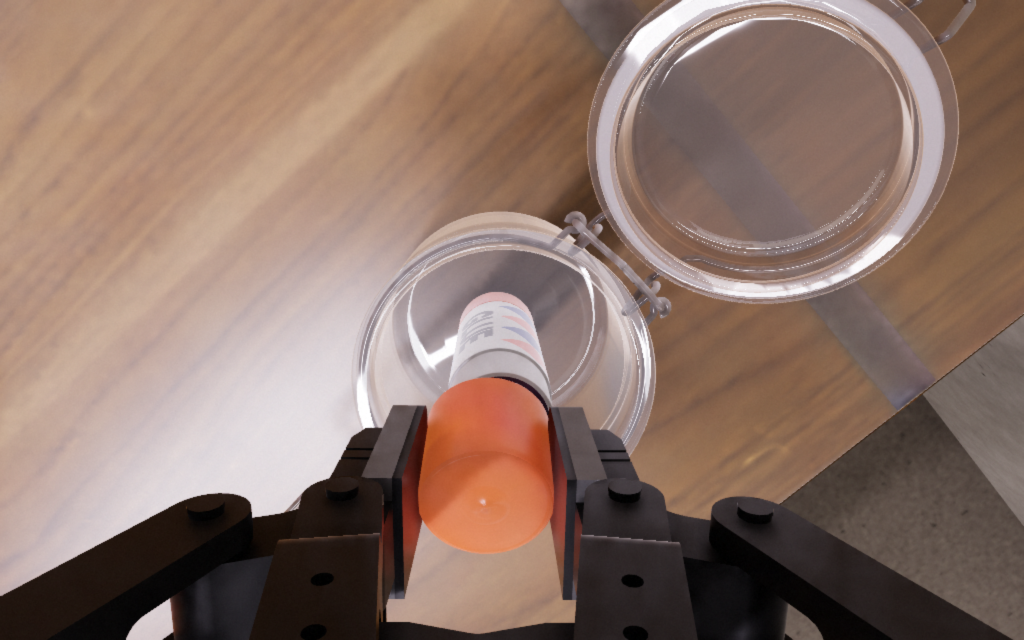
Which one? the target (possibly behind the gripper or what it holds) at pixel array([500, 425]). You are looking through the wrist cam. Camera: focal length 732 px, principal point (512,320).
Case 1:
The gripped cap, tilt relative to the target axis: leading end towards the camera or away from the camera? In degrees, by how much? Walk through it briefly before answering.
Leading end at (488,429)
20 mm back along its center line: (486,489)
If it were straight, that would be at (488,466)
The difference has a component of 24.5 px away from the camera
At about 4.72 px/mm, that's 24.5 / 4.72 = 5.2 mm
Its rear end leans asin(5.2 / 20) = 15° that way, so its leading end points towards the camera
Answer: Towards, 15 deg

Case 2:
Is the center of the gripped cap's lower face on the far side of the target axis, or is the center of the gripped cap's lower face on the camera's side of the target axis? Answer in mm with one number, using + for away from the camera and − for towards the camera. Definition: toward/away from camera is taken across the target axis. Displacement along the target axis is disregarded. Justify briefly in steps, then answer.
Leading end at (488,429), target at (500,425)
Gap along the axis ≈ 3.6 mm
Pushed straight on, it lands at (488,423)
Its miss has a component of 2.2 px towards the camera
Scale that way ≈ 4.16 px/mm
Offset = 2.2 / 4.16 = 0.5 mm
Answer: -0.5
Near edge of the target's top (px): (499,372)
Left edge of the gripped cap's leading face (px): (427,429)
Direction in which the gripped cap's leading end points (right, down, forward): [-0.01, -0.46, 0.89]
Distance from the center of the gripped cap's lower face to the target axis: 2.8 mm
